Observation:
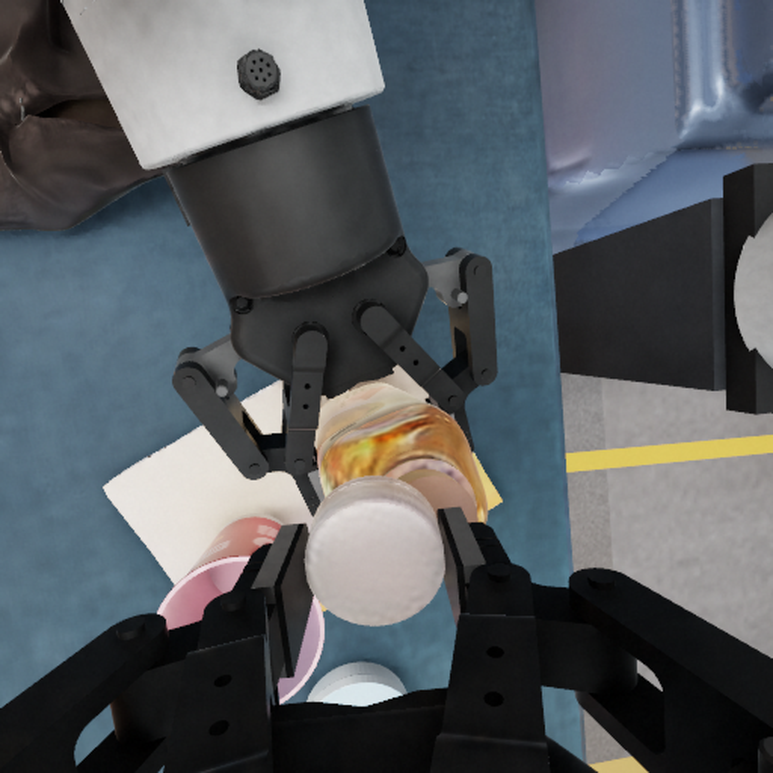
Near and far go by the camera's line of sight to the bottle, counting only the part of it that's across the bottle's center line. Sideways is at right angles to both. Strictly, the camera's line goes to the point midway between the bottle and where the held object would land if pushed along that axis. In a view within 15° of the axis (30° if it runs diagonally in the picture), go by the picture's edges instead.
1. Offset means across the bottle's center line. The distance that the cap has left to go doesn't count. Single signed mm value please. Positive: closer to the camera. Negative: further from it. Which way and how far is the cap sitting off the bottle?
8.7
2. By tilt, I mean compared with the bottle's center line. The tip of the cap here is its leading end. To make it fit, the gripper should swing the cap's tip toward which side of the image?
Left
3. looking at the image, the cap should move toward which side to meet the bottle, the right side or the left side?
the right side
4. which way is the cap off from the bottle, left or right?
left
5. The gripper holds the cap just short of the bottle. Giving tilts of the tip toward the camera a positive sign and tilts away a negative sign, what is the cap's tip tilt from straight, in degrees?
+4°
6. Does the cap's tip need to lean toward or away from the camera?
It needs to lean away from the camera.
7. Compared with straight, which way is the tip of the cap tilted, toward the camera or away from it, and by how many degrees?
Toward the camera, 4°
